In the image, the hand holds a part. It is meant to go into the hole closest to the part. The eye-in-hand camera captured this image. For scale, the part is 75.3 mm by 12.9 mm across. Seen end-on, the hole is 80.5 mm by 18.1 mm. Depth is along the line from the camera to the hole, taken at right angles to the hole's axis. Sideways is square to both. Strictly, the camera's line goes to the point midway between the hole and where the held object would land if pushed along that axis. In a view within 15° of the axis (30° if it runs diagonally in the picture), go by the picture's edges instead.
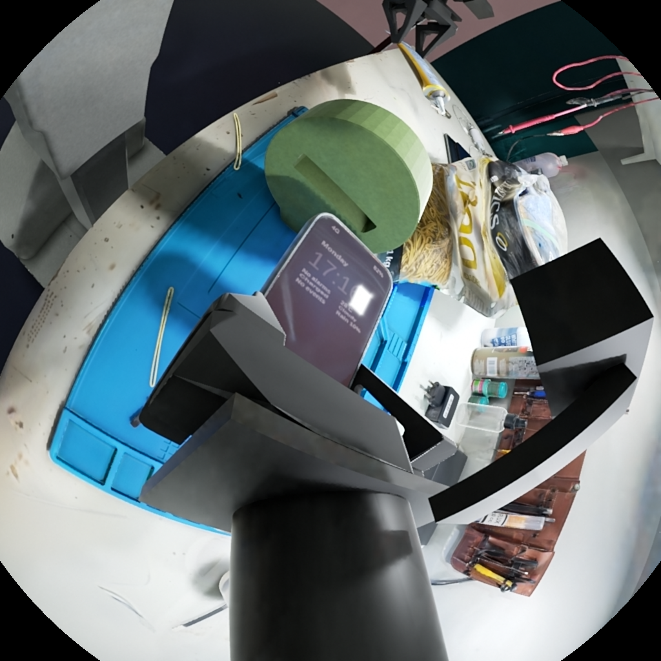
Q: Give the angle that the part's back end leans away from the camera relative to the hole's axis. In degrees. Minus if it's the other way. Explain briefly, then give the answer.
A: Leading end at [358, 245]
50 mm back along its center line: [327, 303]
If it were straight, that would be at [325, 302]
The difference has a component of 0.6 px towards the camera
At about 0.72 px/mm, that's 0.6 / 0.72 = 0.8 mm
Its back end leans asin(0.8 / 50) = 1° that way, so its leading end points away from the camera
Answer: -1

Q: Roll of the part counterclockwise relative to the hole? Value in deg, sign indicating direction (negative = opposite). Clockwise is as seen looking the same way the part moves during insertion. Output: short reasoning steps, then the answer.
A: Across its leading end, its midline runs from [326, 214] to [386, 273]
Matched to the hole, that would run from [326, 214] to [385, 273]
So it's rolled about 0°
Answer: 0

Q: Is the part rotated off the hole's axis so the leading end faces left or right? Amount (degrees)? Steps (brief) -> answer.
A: Leading end at [358, 245]
50 mm back along its center line: [327, 303]
If it were straight, that would be at [325, 302]
The difference has a component of 1.6 px right
At about 1.66 px/mm, that's 1.6 / 1.66 = 1.0 mm
Its back end leans asin(1.0 / 50) = 1° that way, so its leading end points left
Answer: left, 1°

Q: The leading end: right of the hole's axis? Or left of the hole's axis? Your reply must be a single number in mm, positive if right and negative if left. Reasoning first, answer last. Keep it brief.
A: Leading end at [358, 245], hole at [335, 195]
Gap along the axis ≈ 32.7 mm
Pushed straight in, it lands at [375, 216]
Its miss has a component of 44.9 px right
Scale that way ≈ 1.33 px/mm
Offset = 44.9 / 1.33 = 33.8 mm
Answer: 33.8
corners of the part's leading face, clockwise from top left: [321, 218], [332, 211], [392, 271], [380, 275]
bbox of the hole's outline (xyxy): [291, 152, 377, 234]
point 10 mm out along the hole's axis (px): [329, 202]
